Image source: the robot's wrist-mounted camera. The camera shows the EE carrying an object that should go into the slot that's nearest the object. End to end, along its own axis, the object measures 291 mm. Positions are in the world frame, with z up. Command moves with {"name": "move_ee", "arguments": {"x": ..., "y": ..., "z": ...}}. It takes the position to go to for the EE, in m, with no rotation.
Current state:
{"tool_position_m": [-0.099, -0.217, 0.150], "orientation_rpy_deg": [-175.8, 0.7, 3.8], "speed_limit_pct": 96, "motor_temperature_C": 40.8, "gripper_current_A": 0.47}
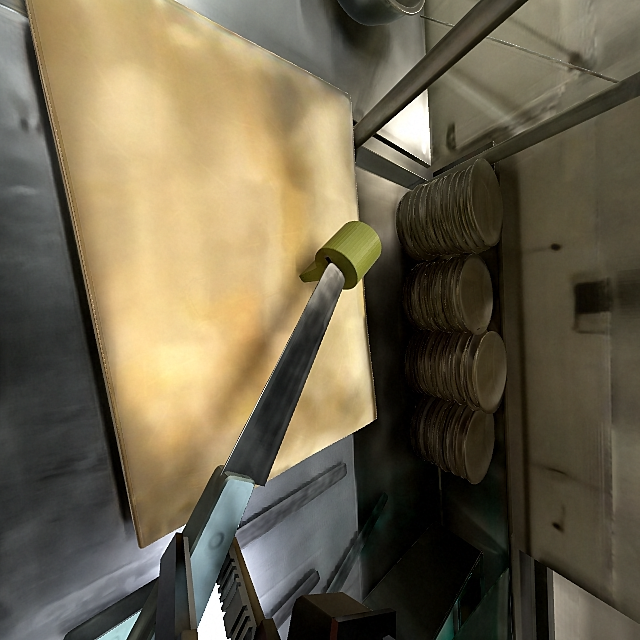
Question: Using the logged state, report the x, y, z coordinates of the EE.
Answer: [-0.099, -0.217, 0.150]
